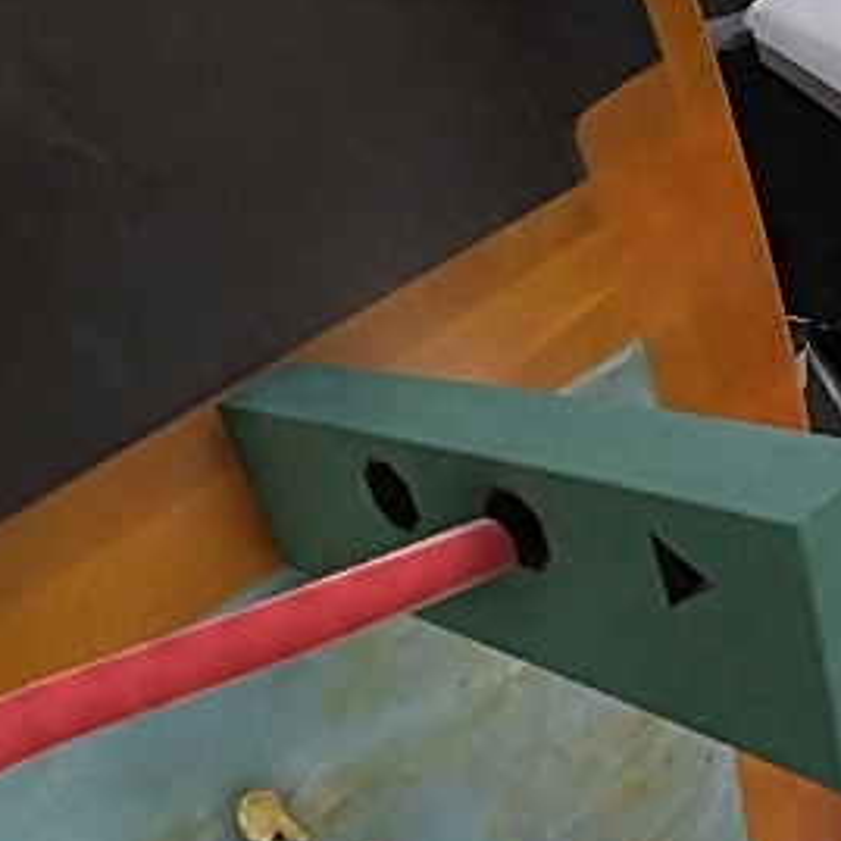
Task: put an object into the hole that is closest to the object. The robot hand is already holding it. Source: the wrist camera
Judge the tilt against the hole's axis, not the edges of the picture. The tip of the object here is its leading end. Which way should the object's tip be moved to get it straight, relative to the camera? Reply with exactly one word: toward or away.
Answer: toward
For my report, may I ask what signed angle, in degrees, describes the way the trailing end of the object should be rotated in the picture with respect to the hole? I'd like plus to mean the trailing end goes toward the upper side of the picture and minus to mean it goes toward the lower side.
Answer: -7°
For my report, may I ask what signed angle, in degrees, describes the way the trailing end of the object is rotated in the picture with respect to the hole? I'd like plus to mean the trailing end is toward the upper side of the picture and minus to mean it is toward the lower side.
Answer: +7°
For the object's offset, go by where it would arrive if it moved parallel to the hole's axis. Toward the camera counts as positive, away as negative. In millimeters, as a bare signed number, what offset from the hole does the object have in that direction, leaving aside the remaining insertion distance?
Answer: -5.2
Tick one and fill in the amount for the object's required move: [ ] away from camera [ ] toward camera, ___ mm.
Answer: Toward camera, 5.2 mm
